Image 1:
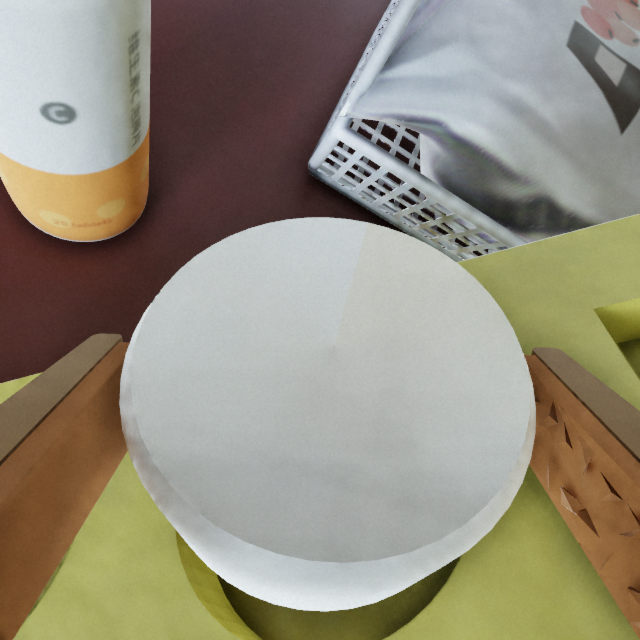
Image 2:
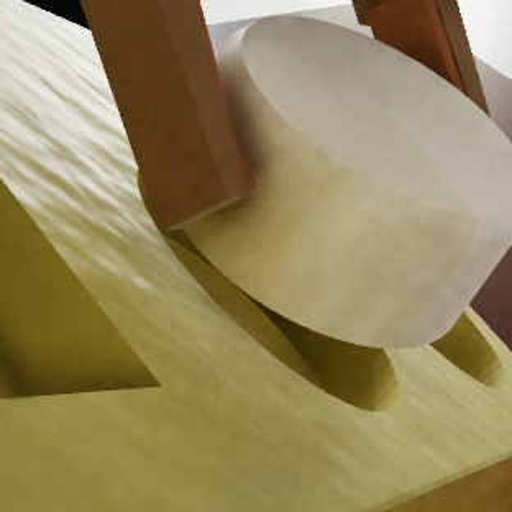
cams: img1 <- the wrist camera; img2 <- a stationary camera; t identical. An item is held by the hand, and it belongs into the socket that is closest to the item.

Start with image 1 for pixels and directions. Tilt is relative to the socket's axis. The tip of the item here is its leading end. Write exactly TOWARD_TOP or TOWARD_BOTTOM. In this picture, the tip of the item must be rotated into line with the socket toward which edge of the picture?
TOWARD_BOTTOM
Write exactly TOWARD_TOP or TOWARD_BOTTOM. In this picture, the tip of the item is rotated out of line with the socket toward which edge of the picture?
TOWARD_TOP
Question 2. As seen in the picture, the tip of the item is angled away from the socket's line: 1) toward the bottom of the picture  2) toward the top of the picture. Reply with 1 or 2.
2
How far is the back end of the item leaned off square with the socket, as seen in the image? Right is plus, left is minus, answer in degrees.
21°
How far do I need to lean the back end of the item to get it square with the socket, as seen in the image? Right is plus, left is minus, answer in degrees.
-21°
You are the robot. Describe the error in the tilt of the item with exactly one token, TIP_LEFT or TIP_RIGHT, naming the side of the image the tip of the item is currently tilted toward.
TIP_LEFT
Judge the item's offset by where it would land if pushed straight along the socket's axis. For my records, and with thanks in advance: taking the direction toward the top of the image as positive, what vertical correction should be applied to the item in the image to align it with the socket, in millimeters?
-1.6 mm
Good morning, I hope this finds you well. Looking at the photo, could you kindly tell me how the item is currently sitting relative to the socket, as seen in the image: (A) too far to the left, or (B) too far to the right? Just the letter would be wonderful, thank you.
B
